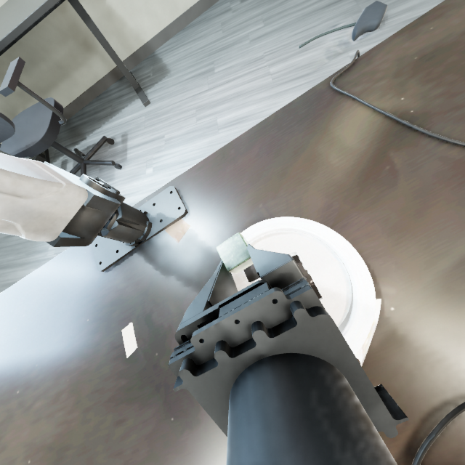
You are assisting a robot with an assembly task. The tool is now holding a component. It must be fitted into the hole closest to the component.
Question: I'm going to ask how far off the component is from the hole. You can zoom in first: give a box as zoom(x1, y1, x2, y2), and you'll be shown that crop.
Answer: zoom(190, 200, 290, 300)
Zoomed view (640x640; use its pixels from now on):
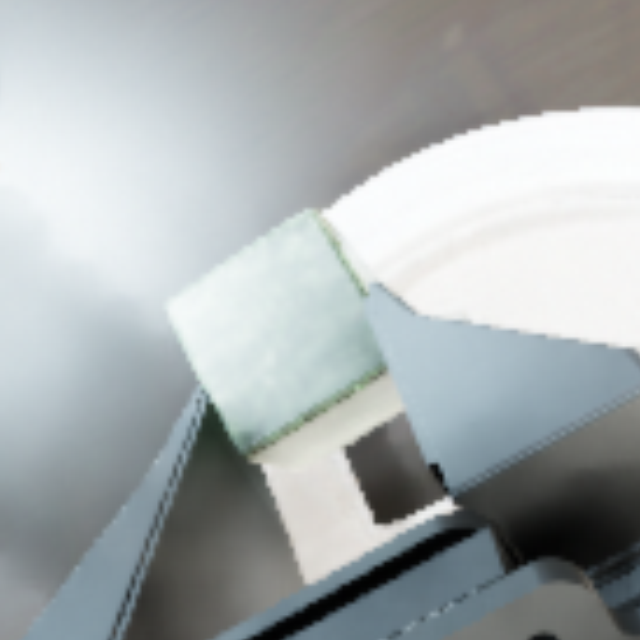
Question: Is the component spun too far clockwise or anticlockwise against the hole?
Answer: anticlockwise
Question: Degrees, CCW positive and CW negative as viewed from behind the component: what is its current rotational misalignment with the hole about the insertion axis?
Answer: 6.3°
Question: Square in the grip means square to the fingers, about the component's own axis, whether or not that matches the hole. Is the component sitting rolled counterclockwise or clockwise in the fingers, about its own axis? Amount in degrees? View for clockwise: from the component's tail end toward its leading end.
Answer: 1.9 deg counterclockwise
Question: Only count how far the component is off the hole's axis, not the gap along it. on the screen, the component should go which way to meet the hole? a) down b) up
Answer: a
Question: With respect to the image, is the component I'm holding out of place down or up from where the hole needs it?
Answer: up
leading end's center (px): [330, 360]
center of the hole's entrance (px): [421, 416]
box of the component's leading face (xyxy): [224, 249, 444, 476]
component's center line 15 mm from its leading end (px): [305, 345]
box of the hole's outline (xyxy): [310, 306, 540, 531]
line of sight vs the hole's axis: 9.3 deg
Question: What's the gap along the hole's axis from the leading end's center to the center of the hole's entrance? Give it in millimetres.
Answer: Unclear when looking along the axis: about 30 to 55 mm. A side view would help.
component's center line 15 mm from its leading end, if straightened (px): [310, 347]
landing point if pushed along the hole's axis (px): [370, 388]
